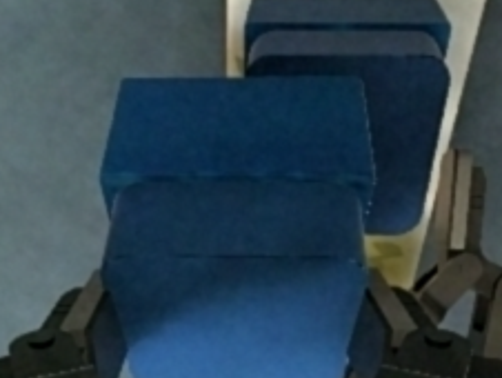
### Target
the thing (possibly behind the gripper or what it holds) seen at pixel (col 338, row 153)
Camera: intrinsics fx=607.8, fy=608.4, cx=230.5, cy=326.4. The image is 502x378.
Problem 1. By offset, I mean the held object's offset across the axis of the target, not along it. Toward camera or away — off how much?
2 mm away from the camera.

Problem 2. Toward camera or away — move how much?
2 mm toward the camera.

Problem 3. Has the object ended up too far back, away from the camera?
Yes

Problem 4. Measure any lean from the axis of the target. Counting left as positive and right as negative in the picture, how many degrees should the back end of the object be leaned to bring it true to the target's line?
3.7°

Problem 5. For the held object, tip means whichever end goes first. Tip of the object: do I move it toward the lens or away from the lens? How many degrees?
Away from the lens, 14.2°

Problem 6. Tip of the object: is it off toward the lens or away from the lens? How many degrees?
Toward the lens, 14.2°

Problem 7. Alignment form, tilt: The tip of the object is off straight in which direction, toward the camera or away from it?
The tip is off straight by 14.2° toward the camera.

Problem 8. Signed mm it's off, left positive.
29 mm
